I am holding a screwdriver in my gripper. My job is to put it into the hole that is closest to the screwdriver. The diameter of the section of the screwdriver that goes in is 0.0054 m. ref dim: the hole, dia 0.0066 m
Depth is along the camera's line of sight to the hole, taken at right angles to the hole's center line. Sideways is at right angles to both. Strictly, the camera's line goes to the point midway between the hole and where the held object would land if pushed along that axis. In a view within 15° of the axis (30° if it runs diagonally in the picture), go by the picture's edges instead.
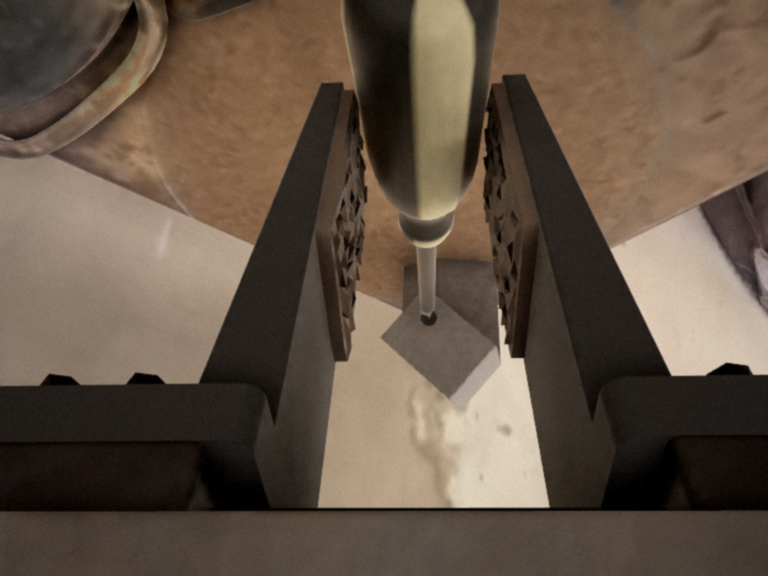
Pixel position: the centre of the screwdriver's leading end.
[427, 314]
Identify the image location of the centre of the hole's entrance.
[428, 317]
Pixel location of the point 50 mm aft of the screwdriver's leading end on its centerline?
[427, 276]
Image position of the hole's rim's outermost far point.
[424, 310]
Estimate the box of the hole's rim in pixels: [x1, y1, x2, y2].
[420, 309, 437, 325]
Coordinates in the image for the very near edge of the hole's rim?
[433, 324]
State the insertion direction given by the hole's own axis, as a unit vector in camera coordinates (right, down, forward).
[0.20, 0.26, 0.94]
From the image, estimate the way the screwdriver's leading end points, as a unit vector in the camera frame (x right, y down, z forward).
[0.07, 0.27, 0.96]
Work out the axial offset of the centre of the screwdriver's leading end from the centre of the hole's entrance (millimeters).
6.8 mm
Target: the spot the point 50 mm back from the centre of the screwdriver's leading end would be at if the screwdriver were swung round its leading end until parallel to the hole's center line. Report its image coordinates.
[405, 278]
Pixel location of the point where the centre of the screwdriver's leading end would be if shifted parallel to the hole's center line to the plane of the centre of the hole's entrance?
[429, 318]
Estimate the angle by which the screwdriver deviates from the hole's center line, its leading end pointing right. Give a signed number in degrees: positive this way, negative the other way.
-7
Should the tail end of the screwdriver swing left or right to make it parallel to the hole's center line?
Left
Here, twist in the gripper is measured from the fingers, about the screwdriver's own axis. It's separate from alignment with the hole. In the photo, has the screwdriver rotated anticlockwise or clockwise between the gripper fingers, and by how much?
It has rotated 28° clockwise between the fingers.
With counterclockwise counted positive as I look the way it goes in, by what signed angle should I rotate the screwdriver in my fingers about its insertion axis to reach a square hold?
28°
